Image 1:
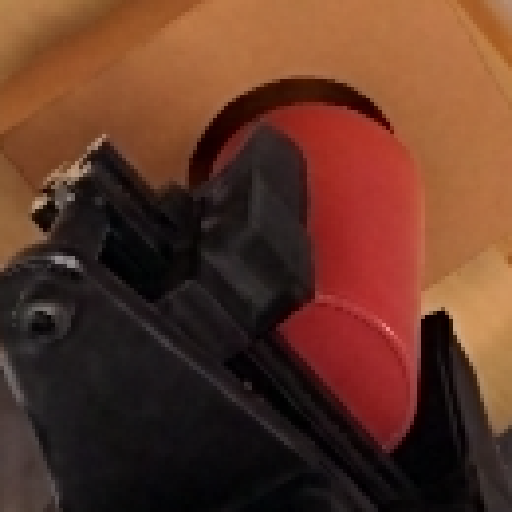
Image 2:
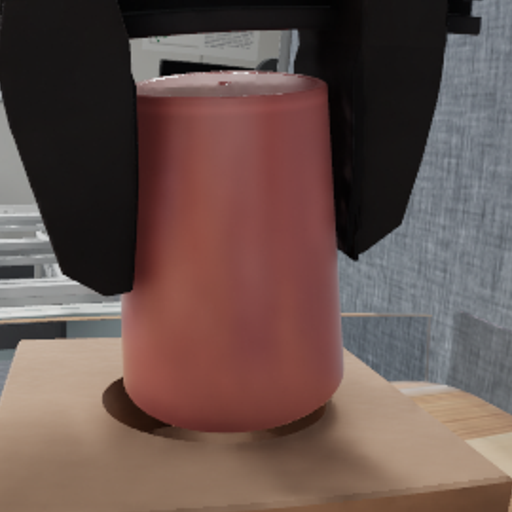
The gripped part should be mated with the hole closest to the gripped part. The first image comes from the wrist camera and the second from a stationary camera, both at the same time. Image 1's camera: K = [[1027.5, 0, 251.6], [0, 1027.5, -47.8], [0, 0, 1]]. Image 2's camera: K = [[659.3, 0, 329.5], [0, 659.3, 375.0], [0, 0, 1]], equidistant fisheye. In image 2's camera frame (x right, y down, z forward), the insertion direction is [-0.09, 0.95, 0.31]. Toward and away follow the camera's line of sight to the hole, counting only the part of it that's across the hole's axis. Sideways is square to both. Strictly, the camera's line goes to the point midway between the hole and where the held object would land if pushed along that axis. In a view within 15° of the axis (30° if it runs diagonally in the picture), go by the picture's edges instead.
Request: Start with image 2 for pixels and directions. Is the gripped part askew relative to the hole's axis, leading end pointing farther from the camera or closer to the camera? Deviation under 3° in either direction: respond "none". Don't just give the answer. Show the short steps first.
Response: If it were straight, the gripped part would be seen about 72° from end-on
It's seen about 58° from end-on
Its tail end leans 72 - 58 = 14° closer to the camera, so its leading end points farther from the camera
Answer: Farther
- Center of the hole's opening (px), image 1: (295, 178)
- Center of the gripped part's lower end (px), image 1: (315, 203)
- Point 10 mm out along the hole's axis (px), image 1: (306, 203)
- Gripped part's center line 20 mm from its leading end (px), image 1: (312, 262)
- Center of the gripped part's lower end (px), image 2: (233, 366)
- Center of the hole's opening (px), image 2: (214, 396)
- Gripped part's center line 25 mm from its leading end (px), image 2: (228, 243)
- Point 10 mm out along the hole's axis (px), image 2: (216, 346)
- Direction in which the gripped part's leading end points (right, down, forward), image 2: [-0.03, 0.84, 0.54]
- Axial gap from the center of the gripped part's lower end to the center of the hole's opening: 5.8 mm
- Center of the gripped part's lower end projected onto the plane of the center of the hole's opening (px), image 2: (232, 394)
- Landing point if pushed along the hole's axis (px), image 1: (308, 189)
